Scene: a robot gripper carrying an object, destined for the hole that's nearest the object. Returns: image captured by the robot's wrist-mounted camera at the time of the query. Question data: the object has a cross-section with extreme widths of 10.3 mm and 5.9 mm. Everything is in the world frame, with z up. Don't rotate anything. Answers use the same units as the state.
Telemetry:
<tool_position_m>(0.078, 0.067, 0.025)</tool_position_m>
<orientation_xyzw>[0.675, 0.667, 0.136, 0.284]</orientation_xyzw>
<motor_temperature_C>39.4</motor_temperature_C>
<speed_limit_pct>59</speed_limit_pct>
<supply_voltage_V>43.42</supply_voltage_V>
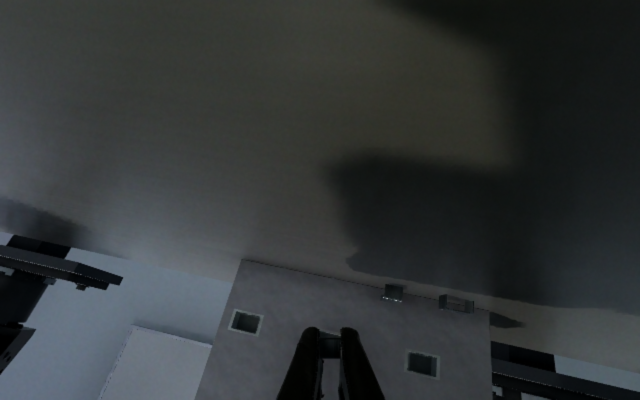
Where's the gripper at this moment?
(0.078, 0.067, 0.025)
